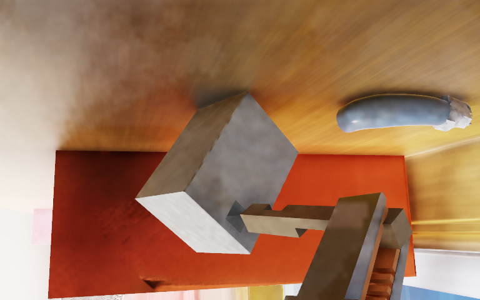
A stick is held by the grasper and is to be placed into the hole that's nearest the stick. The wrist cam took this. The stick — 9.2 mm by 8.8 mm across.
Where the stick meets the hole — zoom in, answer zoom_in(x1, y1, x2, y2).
zoom_in(210, 140, 340, 270)
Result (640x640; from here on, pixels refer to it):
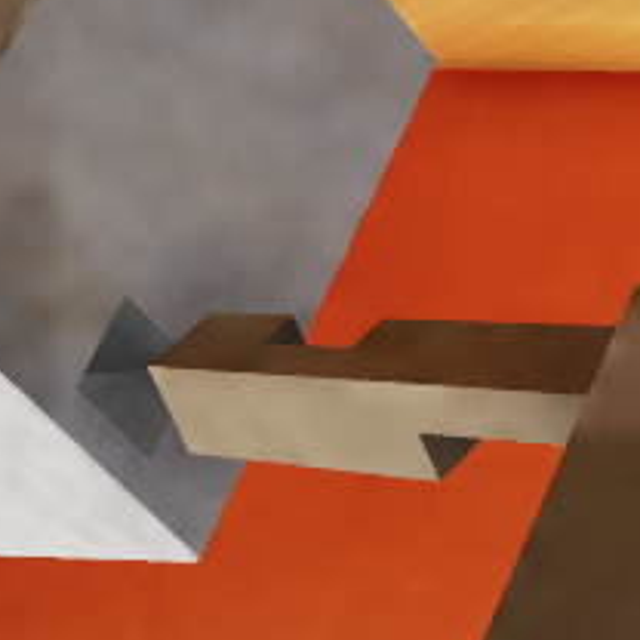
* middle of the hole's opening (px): [138, 377]
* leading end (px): [200, 382]
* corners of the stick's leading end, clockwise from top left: [147, 366], [211, 312], [251, 397], [189, 452]
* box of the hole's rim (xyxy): [75, 294, 197, 459]
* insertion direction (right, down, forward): [-0.67, 0.16, 0.73]
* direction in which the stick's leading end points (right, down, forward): [-0.62, 0.08, 0.78]
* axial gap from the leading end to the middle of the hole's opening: 9 mm
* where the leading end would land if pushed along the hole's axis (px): [136, 385]

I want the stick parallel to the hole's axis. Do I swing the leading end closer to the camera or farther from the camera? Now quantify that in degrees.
3° closer

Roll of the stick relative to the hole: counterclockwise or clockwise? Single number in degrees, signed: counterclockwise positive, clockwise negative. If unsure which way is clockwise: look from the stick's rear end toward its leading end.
-20

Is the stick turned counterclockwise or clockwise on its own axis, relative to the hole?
clockwise
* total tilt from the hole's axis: 6°
